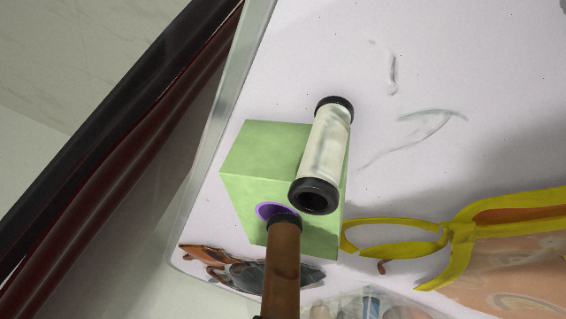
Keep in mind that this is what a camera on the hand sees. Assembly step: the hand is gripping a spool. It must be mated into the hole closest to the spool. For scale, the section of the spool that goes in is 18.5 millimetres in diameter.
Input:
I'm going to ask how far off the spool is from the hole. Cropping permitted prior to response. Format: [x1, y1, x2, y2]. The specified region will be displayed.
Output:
[200, 159, 360, 319]
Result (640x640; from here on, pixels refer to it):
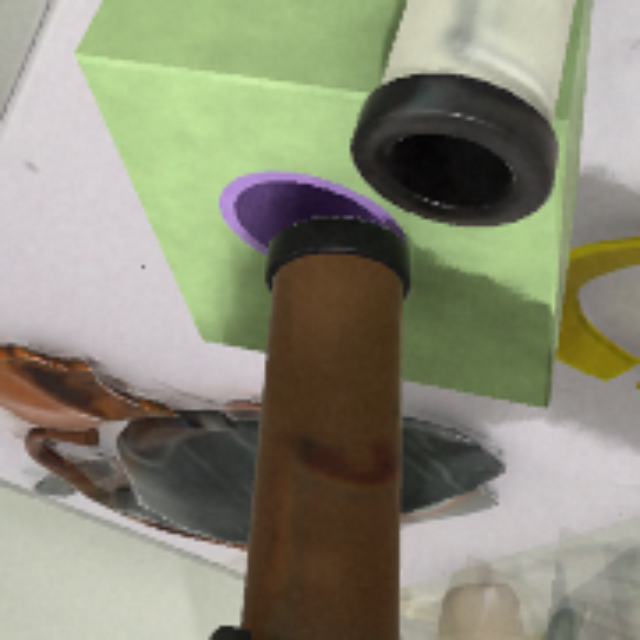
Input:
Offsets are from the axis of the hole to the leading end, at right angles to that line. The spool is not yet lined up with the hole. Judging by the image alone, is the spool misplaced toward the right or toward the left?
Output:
Toward the right
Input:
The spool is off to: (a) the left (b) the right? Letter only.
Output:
b
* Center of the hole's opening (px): [311, 227]
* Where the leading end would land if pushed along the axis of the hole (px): [345, 233]
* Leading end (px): [339, 253]
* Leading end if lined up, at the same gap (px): [306, 246]
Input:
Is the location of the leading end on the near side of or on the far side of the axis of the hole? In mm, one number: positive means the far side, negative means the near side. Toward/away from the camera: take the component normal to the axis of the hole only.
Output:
-0.9
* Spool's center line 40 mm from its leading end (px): [320, 591]
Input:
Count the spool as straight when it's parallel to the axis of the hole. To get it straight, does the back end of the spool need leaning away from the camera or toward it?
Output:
Away from the camera
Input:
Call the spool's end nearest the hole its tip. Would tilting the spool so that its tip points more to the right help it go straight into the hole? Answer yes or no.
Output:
yes
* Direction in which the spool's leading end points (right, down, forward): [0.05, -0.73, 0.68]
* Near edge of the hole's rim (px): [322, 187]
